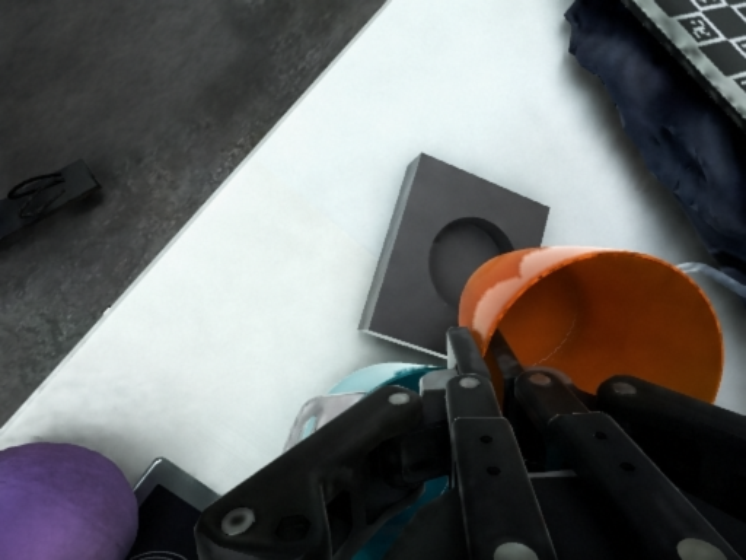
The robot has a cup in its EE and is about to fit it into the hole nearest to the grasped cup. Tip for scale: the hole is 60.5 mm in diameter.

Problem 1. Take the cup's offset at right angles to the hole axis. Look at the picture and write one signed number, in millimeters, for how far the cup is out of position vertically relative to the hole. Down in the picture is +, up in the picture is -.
+25.2 mm
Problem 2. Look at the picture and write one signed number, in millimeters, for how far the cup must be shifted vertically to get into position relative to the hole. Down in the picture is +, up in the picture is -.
-25.2 mm
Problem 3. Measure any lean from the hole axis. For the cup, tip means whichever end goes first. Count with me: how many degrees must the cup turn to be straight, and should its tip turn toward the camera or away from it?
15.2 degrees, toward the camera.
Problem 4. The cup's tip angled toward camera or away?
away
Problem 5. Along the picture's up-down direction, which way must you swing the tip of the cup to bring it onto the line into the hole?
Downward
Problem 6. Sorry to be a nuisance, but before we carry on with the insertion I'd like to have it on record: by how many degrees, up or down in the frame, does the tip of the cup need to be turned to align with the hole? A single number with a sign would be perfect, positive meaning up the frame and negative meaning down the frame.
-15.8°
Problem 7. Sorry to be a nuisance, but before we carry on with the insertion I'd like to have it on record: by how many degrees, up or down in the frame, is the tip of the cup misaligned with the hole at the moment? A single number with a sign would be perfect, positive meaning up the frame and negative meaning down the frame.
+15.8°
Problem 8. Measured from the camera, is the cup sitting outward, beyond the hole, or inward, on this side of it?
Inward
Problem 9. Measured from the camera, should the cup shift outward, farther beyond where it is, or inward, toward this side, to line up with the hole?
Outward
